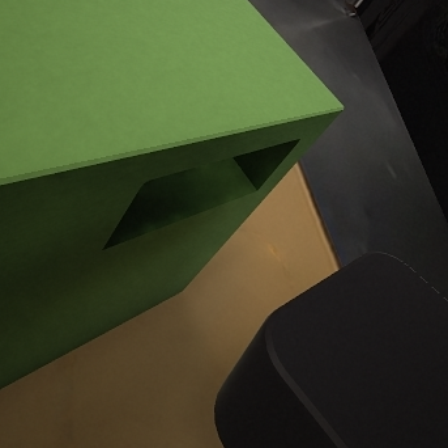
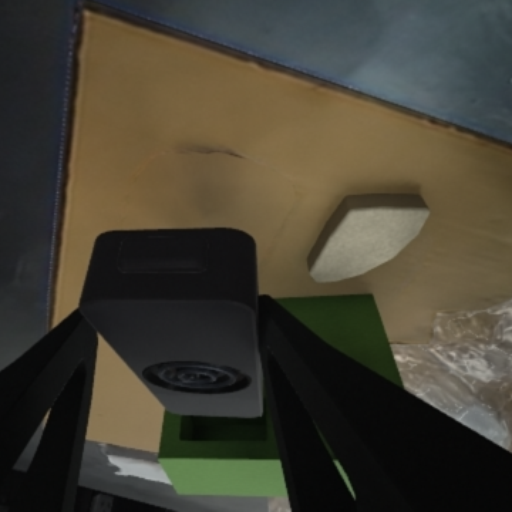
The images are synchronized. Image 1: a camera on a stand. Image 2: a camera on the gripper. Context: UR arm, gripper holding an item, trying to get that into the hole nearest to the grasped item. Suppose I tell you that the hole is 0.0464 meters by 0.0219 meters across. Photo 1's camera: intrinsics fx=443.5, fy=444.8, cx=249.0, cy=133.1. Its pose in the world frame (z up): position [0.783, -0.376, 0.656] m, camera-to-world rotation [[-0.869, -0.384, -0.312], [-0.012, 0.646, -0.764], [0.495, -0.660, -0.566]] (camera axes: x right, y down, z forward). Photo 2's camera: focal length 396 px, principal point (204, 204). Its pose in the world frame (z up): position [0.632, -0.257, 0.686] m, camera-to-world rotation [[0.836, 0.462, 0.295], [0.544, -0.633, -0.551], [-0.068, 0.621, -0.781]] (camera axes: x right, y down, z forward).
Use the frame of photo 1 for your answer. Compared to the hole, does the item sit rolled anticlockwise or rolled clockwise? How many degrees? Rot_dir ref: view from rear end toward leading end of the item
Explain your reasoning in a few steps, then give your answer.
Across its leading end, its midline runs from (280, 340) to (324, 272)
Matched to the hole, that would run from (281, 339) to (323, 272)
So it's rolled about 2° clockwise
So: 2 degrees clockwise
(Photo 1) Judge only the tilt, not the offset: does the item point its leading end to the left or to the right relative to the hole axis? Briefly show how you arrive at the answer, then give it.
Leading end at (301, 308)
20 mm back along its center line: (386, 400)
If it were straight, that would be at (372, 410)
The difference has a component of 16.5 px to the right
At about 5.97 px/mm, that's 16.5 / 5.97 = 2.8 mm
Its rear end leans asin(2.8 / 20) = 8° that way, so its leading end points to the left
So: Left
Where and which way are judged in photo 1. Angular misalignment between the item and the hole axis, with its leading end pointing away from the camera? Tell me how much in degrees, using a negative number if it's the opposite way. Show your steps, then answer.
If it were straight, the item would be seen about 90° from end-on
It's seen about 79° from end-on
Its rear end leans 90 - 79 = 11° nearer to the camera, so its leading end points further from the camera
So: 11
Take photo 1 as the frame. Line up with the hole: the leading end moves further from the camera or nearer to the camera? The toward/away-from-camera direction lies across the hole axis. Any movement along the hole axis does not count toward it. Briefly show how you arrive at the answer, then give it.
Photo 1: leading end at (301, 308), hole at (213, 187)
Photo 2: leading end at (216, 394), hole at (223, 418)
Let g be the gap along the axis, d the offset away from photo 1's camera, and s the offset to the right in photo 1
s ≈ 0.5 mm
In photo 1 it looks 28.0 mm out along the axis: 0.95 g + 0.31 d = 28.0
In photo 2 it looks 10.9 mm out along the axis: 0.41 g + 0.81 d - 0.41 s = 10.9
Solving: g = 29.9 mm, d = -1.4 mm
So: Further
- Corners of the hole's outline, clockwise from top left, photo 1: (142, 181), (303, 137), (257, 191), (102, 250)
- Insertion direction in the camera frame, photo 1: [-0.57, -0.74, 0.36]
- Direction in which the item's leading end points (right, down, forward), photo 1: [-0.65, -0.57, 0.51]
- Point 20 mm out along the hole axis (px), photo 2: (218, 400)
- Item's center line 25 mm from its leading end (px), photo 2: (210, 380)
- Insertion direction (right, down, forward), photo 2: [0.16, 0.78, 0.61]
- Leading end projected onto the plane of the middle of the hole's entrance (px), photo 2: (224, 421)
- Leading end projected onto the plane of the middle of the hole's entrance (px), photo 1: (214, 184)
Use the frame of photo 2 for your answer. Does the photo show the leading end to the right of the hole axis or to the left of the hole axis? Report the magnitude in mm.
0.3 mm right
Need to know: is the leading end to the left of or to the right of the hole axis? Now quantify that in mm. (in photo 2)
0.3 mm right
